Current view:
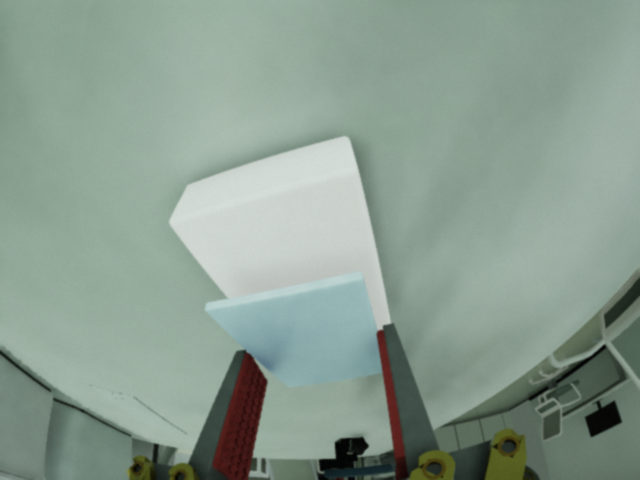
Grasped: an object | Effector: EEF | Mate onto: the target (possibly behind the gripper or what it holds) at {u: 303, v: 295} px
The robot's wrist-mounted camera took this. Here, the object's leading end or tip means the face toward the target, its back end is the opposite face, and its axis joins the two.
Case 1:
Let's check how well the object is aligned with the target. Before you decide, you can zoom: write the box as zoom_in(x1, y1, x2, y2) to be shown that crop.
zoom_in(100, 90, 460, 450)
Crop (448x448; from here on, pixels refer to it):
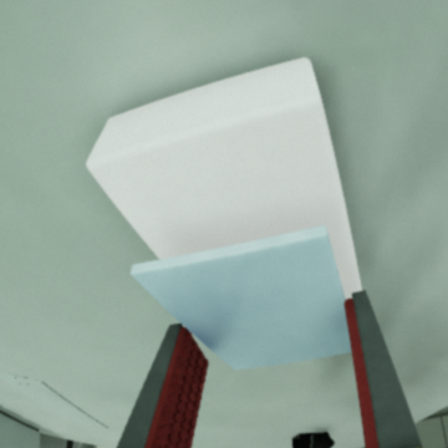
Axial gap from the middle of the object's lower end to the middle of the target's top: 14.3 mm
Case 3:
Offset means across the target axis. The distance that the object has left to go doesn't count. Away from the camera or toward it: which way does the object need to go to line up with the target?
toward
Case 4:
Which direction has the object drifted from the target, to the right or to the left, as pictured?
It has drifted to the right.
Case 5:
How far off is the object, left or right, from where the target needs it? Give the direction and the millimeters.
3.8 mm right
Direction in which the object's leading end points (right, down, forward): [-0.06, -0.69, 0.73]
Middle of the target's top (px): (253, 256)
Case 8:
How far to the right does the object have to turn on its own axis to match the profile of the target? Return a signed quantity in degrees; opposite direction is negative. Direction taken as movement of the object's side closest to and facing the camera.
-0.3
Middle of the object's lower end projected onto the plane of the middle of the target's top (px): (265, 281)
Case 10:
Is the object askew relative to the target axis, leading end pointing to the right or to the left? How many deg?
Left, 1.1°
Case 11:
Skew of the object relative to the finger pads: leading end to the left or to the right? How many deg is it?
Unclear from this view: somewhere between 5.0° left and 24.0° right. I'd look again from closer, or from another side.
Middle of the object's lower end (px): (266, 315)
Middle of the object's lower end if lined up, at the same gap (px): (254, 292)
